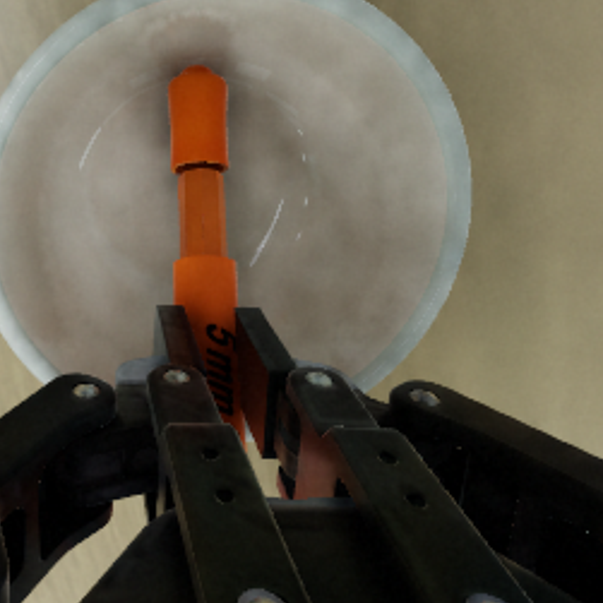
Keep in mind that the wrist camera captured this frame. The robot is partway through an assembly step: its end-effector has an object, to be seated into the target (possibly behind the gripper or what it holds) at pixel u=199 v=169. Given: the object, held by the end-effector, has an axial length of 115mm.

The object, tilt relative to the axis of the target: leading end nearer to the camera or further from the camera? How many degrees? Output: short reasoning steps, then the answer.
If it were straight, the object would be seen about 74° from end-on
It's seen about 67° from end-on
Its tail end leans 74 - 67 = 7° nearer to the camera, so its leading end points further from the camera
Answer: Further, 7°
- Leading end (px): (200, 176)
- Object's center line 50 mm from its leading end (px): (206, 345)
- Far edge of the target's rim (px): (199, 176)
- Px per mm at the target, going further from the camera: 1.0
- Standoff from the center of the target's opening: 2.5 mm
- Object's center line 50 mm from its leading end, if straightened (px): (205, 347)
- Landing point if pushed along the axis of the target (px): (200, 169)
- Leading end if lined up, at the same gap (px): (199, 177)
